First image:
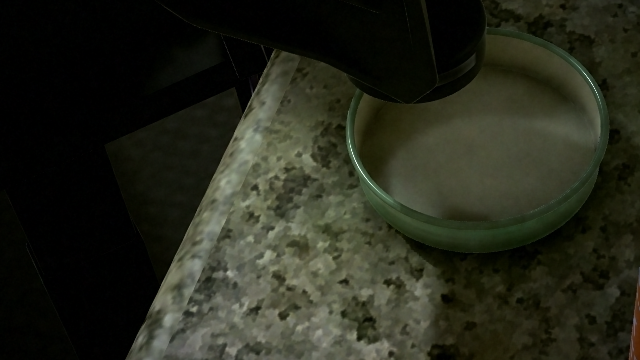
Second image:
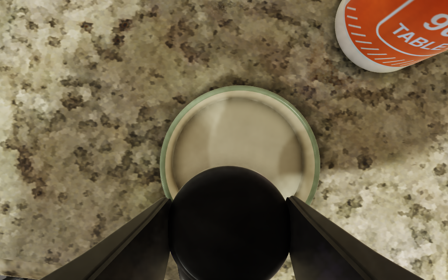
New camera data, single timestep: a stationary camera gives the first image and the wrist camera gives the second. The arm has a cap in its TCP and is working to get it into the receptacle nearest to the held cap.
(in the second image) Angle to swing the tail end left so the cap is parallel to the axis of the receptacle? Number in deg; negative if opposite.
-4
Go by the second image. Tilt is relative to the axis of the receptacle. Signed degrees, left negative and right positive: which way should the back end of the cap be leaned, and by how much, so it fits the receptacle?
+4°
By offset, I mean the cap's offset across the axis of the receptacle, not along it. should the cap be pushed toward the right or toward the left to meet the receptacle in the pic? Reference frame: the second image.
toward the right
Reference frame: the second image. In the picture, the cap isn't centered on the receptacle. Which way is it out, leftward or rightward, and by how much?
Leftward, 6.1 mm
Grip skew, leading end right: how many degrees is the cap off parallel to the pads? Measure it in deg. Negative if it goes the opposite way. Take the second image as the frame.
1
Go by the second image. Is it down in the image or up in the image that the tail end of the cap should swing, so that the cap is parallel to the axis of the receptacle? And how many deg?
0°
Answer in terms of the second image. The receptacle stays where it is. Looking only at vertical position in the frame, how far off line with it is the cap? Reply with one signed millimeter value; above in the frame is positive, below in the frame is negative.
-17.8 mm
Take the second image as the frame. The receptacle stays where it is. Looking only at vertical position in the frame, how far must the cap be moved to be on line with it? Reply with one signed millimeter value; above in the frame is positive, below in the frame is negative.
+17.8 mm
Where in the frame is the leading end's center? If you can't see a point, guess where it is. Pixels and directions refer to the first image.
(412, 53)
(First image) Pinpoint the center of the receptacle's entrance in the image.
(475, 120)
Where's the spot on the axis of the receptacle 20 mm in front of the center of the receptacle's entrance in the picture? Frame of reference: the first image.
(474, 73)
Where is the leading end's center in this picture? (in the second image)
(229, 218)
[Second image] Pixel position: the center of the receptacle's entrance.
(240, 165)
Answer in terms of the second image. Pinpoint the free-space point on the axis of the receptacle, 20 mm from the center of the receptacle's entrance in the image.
(245, 169)
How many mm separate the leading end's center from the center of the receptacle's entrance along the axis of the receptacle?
19.6 mm
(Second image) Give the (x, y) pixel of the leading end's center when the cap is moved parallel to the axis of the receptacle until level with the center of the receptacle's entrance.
(227, 204)
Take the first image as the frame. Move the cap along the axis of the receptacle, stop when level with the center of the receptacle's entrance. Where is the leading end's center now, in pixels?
(416, 99)
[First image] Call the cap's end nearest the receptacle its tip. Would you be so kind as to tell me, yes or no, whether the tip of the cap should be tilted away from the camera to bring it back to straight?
Yes
